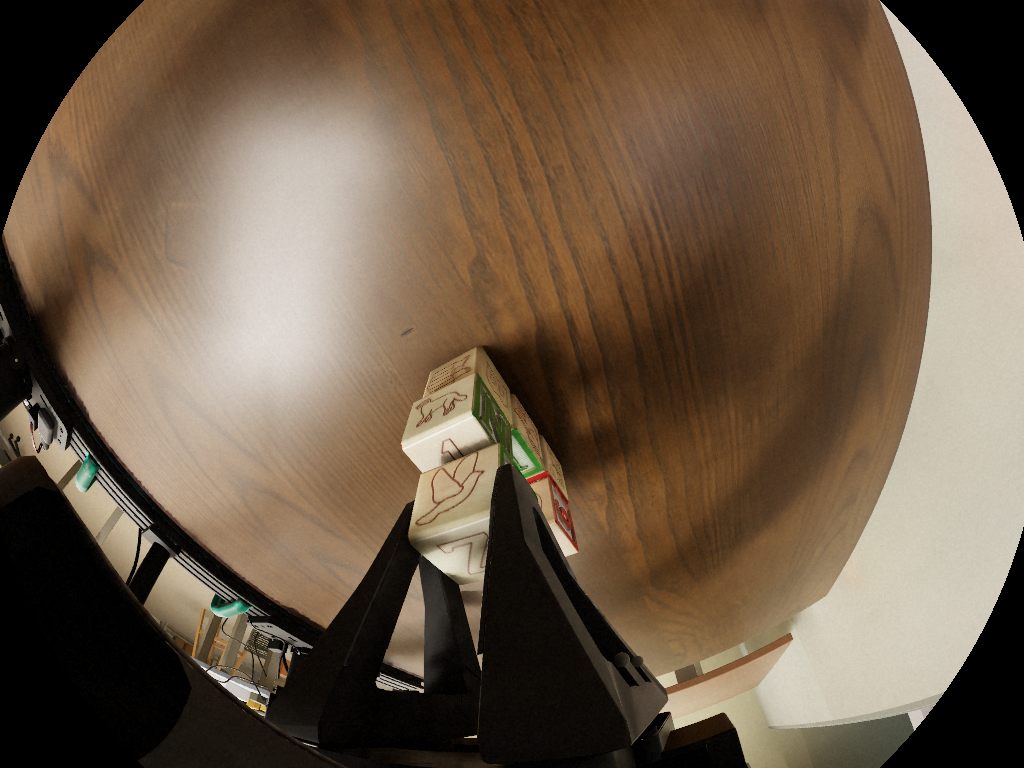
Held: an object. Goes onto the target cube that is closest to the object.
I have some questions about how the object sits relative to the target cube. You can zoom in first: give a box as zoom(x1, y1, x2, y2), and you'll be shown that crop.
zoom(290, 250, 650, 610)
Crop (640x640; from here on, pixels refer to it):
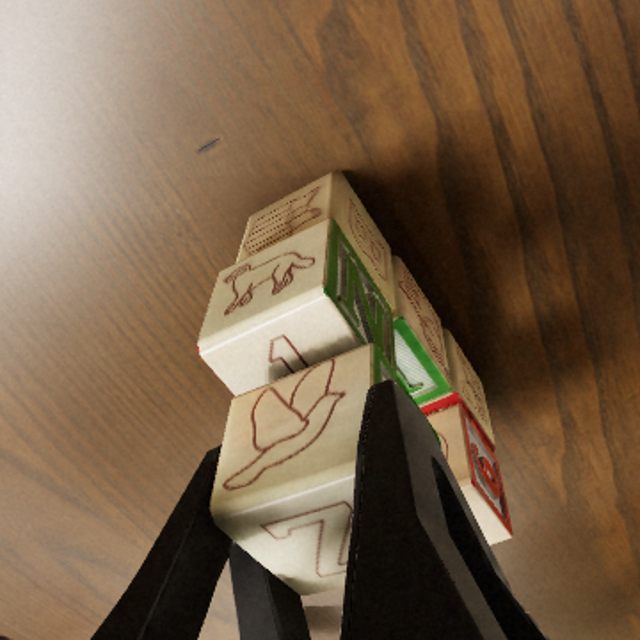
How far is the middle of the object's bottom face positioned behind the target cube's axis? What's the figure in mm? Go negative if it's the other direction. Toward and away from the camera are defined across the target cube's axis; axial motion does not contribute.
-23.8
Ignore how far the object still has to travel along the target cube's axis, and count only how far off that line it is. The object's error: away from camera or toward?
Toward the camera.
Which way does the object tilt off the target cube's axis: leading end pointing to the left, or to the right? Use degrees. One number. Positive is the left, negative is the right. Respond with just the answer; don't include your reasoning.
-0.6
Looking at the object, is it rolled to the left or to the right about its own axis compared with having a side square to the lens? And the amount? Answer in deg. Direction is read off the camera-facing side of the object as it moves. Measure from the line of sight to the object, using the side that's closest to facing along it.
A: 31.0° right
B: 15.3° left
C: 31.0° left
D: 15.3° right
C
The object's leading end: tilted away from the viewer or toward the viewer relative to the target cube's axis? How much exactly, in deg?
0.2° away
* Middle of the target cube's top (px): [378, 378]
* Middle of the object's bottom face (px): [339, 416]
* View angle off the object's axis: 45.6°
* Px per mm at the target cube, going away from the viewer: 2.8
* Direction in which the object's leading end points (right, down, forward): [-0.04, -0.50, 0.87]
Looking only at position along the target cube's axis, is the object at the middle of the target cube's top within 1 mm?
No
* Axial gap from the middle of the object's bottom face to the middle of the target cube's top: 37.3 mm
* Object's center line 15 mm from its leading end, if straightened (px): [338, 476]
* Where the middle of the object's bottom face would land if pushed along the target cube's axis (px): [342, 304]
